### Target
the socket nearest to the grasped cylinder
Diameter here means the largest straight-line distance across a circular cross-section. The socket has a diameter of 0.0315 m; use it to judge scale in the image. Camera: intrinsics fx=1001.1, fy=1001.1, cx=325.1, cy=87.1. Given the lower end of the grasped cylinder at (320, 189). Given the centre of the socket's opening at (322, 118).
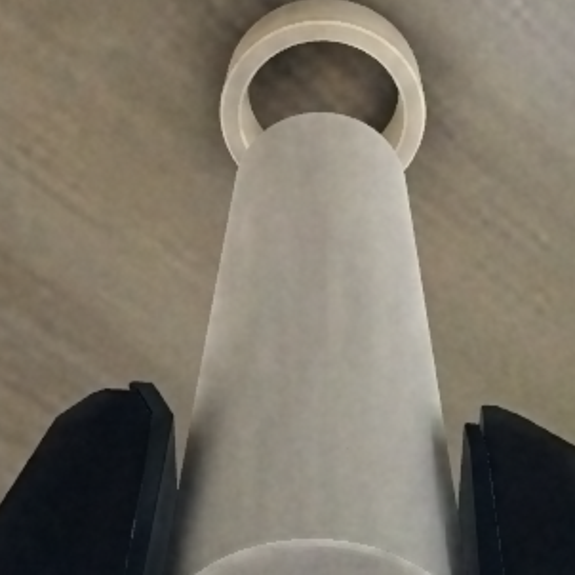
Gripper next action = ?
It's lined up and straight, so slide it straight in.
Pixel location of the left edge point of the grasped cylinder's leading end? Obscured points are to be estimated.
(235, 186)
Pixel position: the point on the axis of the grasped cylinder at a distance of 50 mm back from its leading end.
(316, 377)
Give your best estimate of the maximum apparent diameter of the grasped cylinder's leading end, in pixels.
170 px
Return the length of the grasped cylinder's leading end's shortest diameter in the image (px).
151 px
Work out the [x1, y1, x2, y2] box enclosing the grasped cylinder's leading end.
[235, 111, 405, 262]
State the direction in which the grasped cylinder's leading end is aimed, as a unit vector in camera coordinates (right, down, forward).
[0.01, -0.38, 0.93]
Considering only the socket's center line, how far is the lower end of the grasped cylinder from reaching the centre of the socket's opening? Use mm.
29.4 mm
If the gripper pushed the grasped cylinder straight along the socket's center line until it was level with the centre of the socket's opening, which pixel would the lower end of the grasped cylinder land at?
(323, 119)
